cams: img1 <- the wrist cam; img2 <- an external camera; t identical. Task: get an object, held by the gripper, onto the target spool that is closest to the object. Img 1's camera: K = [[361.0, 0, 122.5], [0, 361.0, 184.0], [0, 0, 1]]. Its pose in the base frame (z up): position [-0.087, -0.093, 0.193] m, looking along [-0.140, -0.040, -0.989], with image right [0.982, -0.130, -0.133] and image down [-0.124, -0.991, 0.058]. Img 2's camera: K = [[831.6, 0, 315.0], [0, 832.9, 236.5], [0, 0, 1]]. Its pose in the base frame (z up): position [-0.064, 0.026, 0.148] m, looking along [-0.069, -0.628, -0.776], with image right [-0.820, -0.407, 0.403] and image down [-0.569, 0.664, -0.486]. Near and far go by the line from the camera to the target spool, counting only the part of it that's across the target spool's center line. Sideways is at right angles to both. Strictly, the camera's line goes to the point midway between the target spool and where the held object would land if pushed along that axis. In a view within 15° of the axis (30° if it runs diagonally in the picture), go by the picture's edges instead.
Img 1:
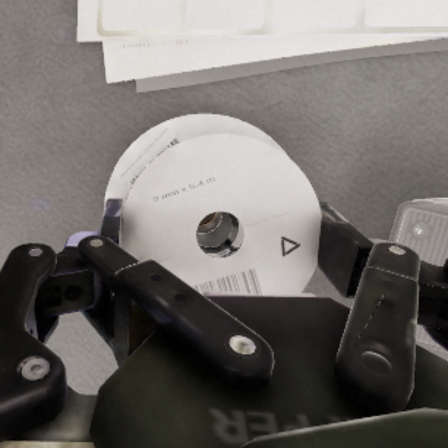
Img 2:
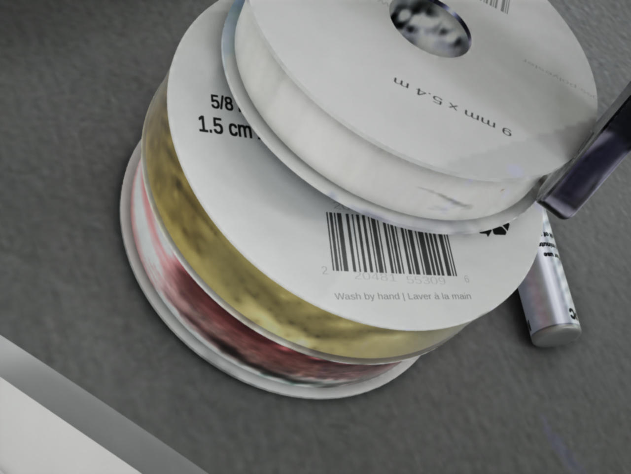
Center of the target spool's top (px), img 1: (201, 213)
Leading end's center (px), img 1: (210, 226)
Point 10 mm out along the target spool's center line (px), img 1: (203, 216)
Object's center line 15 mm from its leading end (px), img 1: (217, 233)
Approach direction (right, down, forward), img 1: [0.13, -0.06, 0.99]
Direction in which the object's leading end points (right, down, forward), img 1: [0.04, -0.10, 0.99]
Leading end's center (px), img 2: (394, 87)
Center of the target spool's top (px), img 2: (371, 136)
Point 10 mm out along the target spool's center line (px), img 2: (391, 111)
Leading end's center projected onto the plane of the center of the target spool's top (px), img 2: (369, 119)
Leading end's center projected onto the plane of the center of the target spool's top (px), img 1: (207, 221)
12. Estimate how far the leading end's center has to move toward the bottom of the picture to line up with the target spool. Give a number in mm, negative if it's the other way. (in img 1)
-4.0
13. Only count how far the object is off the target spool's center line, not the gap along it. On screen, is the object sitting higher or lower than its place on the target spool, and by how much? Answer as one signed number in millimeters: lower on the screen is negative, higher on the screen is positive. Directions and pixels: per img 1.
-4.0 mm
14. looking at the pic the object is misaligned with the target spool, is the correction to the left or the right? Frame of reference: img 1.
to the left
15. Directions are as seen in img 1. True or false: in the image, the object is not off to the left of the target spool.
True
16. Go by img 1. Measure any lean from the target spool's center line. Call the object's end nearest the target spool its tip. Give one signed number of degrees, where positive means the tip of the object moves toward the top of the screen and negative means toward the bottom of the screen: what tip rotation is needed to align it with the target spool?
-2
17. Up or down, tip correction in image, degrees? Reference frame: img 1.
Down 2°
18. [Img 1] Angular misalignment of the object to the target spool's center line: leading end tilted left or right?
Left
